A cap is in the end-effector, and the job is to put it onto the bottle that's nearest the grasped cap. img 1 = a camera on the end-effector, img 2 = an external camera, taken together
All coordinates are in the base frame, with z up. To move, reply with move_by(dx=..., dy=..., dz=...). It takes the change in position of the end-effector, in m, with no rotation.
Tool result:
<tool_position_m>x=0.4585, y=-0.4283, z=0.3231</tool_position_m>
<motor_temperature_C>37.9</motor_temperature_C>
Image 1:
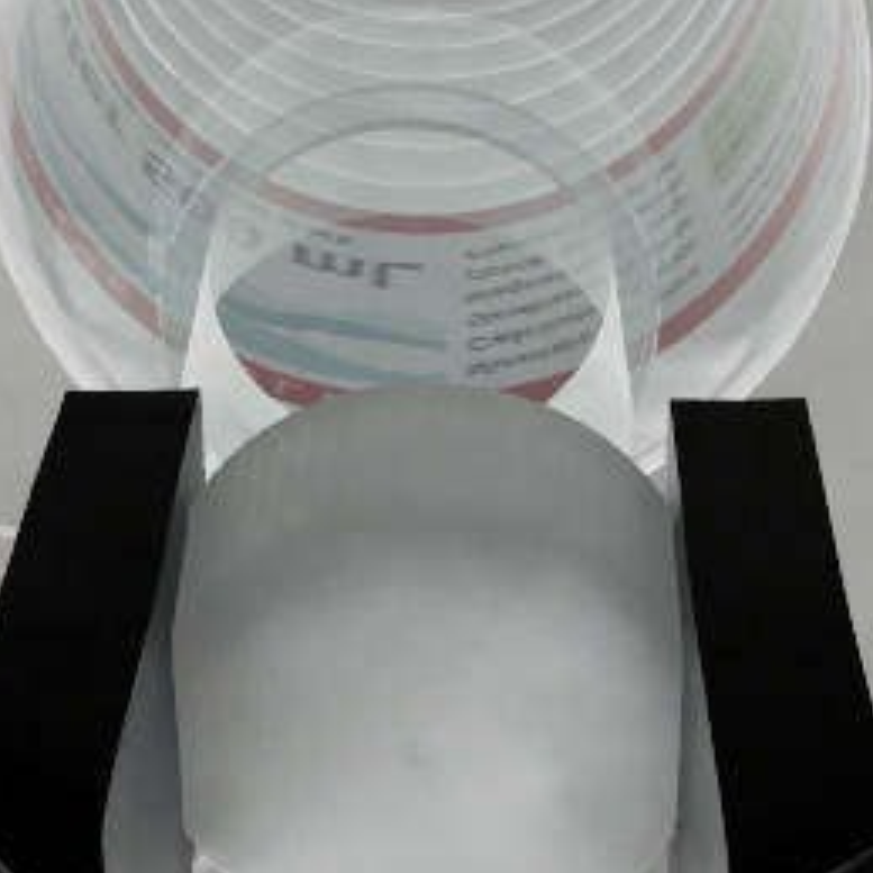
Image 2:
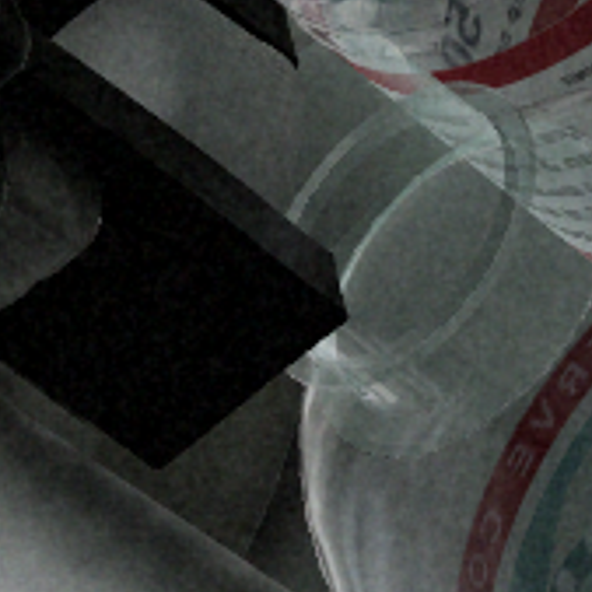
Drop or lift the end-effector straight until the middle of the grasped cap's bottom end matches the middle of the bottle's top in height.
move_by(dx=0.0000, dy=0.0000, dz=-0.0168)
